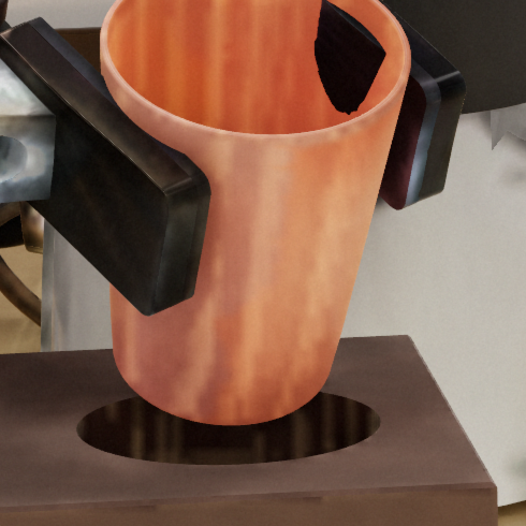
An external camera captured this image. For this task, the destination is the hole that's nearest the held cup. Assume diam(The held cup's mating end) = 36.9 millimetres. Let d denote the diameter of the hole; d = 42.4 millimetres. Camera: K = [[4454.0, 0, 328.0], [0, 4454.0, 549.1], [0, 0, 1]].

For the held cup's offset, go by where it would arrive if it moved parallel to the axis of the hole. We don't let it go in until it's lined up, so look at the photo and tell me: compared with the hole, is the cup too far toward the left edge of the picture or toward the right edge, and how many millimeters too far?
Toward the left edge, 0.8 mm

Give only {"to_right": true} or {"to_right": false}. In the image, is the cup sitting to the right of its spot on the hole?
{"to_right": false}

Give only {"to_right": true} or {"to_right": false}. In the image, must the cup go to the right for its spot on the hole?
{"to_right": true}

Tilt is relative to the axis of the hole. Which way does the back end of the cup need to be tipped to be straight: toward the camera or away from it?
The back end needs to be tipped away from the camera.

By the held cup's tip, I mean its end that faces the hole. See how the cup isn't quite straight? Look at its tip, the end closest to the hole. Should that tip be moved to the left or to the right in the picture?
Right

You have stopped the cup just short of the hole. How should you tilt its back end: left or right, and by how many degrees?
Left, 6°

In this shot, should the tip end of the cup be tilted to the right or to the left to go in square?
It should be tilted to the right.
